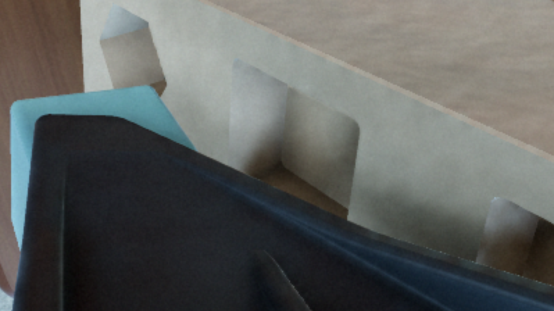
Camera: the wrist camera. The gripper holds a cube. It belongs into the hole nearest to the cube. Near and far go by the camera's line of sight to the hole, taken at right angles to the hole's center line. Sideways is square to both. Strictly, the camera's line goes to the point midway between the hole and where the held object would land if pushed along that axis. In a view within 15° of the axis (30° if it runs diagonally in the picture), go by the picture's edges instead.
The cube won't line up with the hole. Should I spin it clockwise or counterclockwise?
Spin it 5° counterclockwise.
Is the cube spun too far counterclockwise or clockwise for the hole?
Clockwise
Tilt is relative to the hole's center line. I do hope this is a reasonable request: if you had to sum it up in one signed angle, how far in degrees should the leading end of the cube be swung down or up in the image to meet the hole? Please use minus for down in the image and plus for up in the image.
+12°
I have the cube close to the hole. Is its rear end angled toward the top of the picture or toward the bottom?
Top
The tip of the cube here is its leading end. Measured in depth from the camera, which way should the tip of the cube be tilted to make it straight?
Away from the camera
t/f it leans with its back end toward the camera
false
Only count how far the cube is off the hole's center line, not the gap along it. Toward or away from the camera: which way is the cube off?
Away from the camera
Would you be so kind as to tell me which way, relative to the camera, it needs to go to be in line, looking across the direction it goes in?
Toward the camera
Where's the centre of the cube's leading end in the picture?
(172, 185)
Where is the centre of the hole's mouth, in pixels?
(283, 160)
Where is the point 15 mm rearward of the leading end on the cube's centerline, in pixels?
(78, 200)
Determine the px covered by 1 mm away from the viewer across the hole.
3.9
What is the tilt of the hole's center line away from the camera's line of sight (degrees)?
52 degrees
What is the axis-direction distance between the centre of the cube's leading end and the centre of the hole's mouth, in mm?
19.4 mm
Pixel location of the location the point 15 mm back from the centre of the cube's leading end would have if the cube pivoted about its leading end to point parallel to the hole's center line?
(88, 220)
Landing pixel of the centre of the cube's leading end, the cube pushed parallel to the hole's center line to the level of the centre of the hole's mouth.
(266, 146)
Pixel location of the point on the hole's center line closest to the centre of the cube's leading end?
(189, 202)
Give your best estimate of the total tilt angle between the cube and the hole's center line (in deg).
14 degrees
